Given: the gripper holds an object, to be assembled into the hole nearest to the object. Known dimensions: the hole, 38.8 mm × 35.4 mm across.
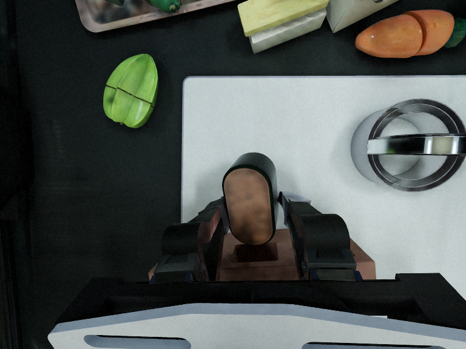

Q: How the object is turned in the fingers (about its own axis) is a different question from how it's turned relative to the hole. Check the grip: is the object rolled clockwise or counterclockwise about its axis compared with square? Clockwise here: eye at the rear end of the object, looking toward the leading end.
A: Clockwise
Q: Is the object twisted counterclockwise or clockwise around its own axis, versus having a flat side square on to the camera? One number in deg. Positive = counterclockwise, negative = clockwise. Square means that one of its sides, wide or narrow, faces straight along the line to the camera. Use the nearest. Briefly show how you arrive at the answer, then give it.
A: Across its leading end, its midline runs from (248, 233) to (266, 234)
Square to the camera, that would run from (248, 234) to (266, 232)
So it's rolled about 14° clockwise
So: -14
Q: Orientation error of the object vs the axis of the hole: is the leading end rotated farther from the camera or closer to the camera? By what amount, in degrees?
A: 16 degrees farther
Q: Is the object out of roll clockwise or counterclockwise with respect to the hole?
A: Clockwise
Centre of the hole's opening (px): (254, 251)
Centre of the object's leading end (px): (257, 233)
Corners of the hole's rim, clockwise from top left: (235, 244), (276, 242), (278, 260), (229, 263)
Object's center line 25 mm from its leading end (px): (253, 208)
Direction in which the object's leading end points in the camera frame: [0.14, 0.93, 0.35]
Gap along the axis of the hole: 16.0 mm
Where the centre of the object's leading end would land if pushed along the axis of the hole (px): (259, 251)
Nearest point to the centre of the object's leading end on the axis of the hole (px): (252, 234)
